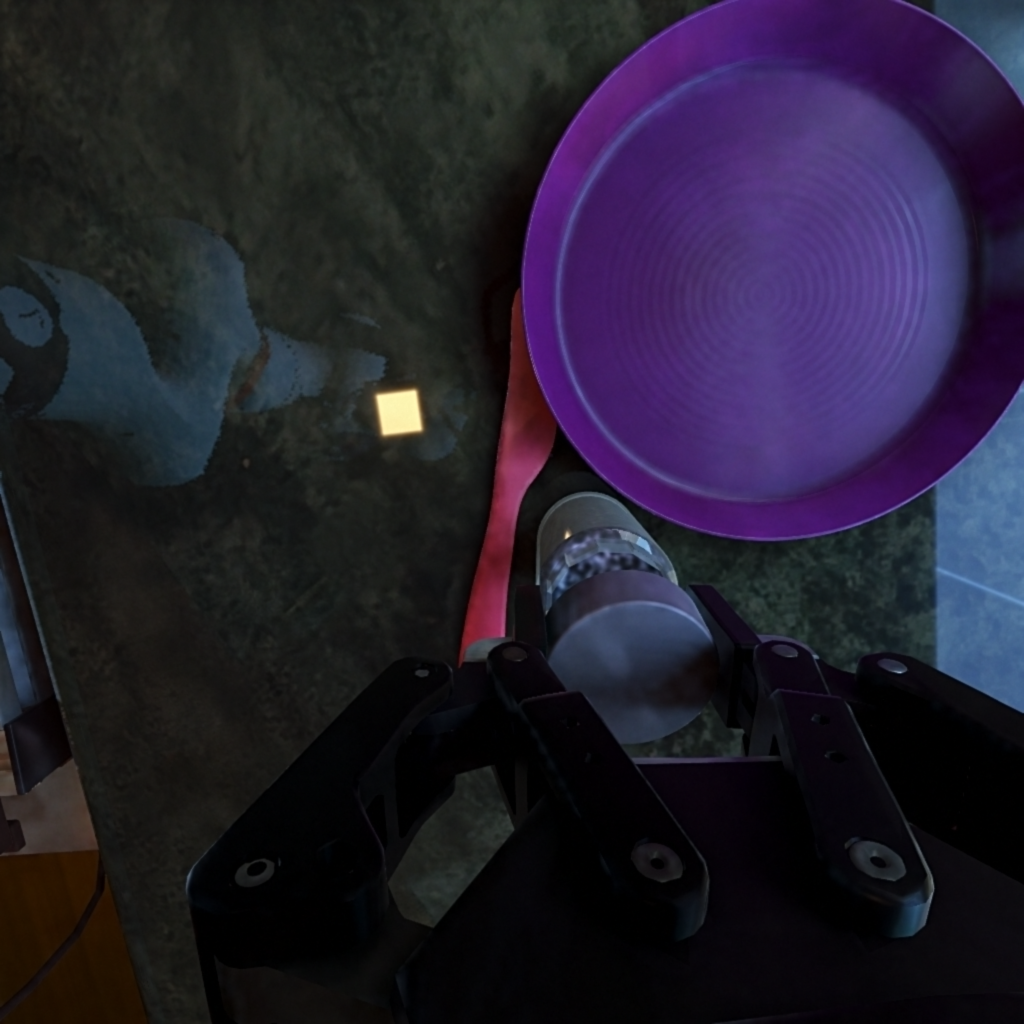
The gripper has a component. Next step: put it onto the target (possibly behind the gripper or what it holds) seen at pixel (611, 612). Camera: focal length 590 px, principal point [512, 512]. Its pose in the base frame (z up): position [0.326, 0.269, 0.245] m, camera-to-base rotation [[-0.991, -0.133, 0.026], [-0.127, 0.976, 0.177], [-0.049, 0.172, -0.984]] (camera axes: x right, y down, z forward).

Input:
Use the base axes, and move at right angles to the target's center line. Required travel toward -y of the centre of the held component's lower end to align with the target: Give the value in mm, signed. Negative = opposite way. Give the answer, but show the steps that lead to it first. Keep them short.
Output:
Move to the right ≈ 0.4 mm, along [-0.89, -0.45, 0.00]
Move away from the viewer ≈ -5.3 mm, along [-0.45, 0.89, 0.00]
y: 0.4 × -0.45 + -5.3 × 0.89 = -4.9 mm
Answer: 4.9
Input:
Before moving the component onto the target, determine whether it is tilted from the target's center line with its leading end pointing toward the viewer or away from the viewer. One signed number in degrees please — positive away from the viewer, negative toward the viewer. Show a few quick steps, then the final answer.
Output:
Leading end at [620, 640]
10 mm back along its center line: [627, 665]
If it were straight, that would be at [625, 656]
The difference has a component of 9.3 px away from the viewer
At about 3.84 px/mm, that's 9.3 / 3.84 = 2.4 mm
Its tail end leans asin(2.4 / 10) = 14° that way, so its leading end points toward the viewer
Answer: -14
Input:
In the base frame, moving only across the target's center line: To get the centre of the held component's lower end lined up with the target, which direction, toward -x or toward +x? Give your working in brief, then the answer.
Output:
Move to the right ≈ 0.4 mm, along [-0.89, -0.45, 0.00]
Move away from the viewer ≈ -5.3 mm, along [-0.45, 0.89, 0.00]
x: 0.4 × -0.89 + -5.3 × -0.45 = 2.0 mm
Answer: +x
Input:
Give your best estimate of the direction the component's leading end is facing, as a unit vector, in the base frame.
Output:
[0.09, -0.23, -0.97]
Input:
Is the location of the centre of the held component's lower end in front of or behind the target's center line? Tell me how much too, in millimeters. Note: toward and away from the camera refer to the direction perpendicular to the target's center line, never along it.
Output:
5.3 mm behind
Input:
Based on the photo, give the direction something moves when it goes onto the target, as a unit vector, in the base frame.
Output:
[0.00, 0.00, -1.00]
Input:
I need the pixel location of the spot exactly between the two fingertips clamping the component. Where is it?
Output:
[609, 616]
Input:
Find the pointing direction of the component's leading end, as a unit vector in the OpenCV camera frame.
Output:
[-0.01, -0.40, 0.92]
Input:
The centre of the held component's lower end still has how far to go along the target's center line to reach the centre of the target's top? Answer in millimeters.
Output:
7.7 mm
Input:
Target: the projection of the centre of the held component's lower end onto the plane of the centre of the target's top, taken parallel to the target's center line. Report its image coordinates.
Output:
[616, 629]
